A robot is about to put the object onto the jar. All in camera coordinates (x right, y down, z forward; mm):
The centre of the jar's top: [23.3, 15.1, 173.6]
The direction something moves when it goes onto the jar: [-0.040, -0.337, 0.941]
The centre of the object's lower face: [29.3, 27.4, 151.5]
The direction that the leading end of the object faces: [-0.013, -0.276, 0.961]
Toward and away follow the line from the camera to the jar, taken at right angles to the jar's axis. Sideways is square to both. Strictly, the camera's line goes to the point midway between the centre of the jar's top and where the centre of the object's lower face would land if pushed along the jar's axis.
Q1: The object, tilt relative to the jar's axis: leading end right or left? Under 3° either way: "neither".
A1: neither
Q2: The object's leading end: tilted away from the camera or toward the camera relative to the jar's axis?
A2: Away
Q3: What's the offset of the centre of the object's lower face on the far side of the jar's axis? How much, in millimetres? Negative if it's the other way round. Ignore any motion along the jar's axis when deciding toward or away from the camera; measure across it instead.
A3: 5.7
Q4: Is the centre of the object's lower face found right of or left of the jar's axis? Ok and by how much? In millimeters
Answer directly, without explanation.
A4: Right, 3.0 mm
